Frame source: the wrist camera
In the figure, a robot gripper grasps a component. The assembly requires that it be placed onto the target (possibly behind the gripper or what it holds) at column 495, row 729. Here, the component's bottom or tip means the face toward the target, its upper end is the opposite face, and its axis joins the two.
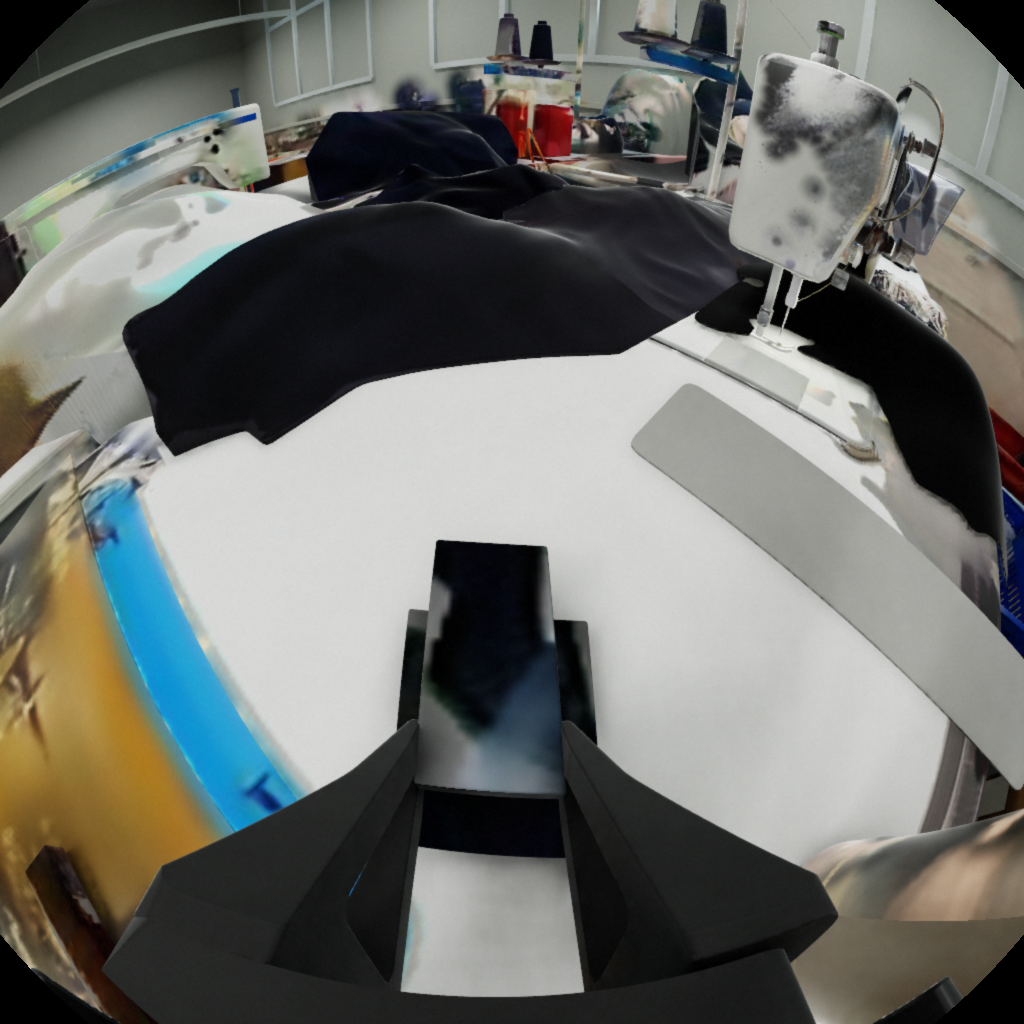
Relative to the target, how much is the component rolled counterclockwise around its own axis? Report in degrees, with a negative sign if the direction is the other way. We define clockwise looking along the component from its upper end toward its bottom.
1

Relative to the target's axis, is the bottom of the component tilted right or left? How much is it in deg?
left, 1°

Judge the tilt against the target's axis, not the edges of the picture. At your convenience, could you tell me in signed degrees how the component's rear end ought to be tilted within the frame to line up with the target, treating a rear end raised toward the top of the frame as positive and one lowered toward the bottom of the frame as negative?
-6°

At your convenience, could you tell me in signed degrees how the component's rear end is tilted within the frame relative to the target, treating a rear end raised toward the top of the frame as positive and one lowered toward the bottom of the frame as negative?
+6°

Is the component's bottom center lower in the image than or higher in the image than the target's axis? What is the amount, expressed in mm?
higher, 15 mm

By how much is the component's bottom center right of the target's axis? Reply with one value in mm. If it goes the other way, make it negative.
-1

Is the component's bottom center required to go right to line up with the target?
yes
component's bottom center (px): (490, 663)
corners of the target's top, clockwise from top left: (408, 609), (588, 612), (601, 856), (384, 851)
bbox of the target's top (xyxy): [384, 609, 601, 856]
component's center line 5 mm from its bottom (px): (490, 655)
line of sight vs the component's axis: 25°
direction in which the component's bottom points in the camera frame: [-0.03, 0.70, 0.72]

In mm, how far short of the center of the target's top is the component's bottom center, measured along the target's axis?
Can't tell exactly from nearly end-on: probably 4 to 19 mm. A look from the side would help.
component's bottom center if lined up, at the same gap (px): (494, 717)
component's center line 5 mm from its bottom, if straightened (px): (490, 656)
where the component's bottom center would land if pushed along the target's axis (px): (492, 681)
